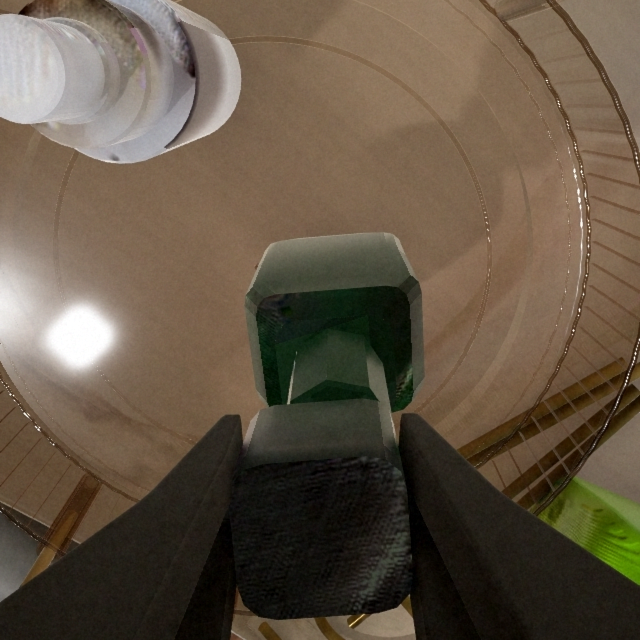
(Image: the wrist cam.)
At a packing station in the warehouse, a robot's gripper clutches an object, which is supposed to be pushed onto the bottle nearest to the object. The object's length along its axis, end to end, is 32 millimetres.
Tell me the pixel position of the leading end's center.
(324, 469)
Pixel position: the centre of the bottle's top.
(337, 429)
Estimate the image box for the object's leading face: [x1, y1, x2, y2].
[245, 396, 401, 540]
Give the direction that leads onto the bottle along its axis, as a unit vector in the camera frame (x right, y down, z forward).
[0.02, -0.35, 0.94]
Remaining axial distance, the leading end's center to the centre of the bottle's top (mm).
6.5 mm
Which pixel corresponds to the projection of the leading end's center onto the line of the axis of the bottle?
(337, 445)
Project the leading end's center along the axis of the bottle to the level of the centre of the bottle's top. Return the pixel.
(324, 452)
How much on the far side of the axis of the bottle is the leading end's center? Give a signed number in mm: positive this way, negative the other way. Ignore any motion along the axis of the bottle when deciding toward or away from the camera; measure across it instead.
5.8
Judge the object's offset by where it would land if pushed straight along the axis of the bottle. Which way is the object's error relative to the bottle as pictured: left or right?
Left
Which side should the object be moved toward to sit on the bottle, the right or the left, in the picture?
right
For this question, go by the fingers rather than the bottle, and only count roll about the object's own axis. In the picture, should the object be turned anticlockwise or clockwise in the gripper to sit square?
clockwise
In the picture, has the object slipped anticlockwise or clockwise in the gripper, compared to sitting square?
anticlockwise
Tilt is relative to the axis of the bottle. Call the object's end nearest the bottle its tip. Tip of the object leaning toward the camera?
No
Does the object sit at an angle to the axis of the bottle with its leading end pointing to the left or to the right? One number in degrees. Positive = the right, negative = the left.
0
